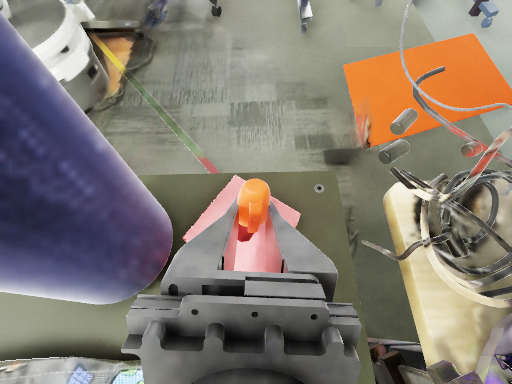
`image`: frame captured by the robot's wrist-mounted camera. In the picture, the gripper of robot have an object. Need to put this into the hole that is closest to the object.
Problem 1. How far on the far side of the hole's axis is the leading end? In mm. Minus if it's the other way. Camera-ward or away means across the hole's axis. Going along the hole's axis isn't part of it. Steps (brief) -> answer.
Leading end at (251, 218), hole at (243, 225)
Gap along the axis ≈ 6.8 mm
Pushed straight in, it lands at (251, 221)
Its miss has a component of 2.9 px further from the camera
Scale that way ≈ 1.24 px/mm
Offset = 2.9 / 1.24 = 2.3 mm
So: 2.3
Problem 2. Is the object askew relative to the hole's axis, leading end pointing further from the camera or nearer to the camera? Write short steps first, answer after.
If it were straight, the object would be seen about 22° from end-on
It's seen about 20° from end-on
Its tail end leans 22 - 20 = 2° nearer to the camera, so its leading end points further from the camera
So: Further
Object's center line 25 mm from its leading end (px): (253, 204)
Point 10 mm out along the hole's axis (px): (242, 220)
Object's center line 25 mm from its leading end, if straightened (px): (250, 203)
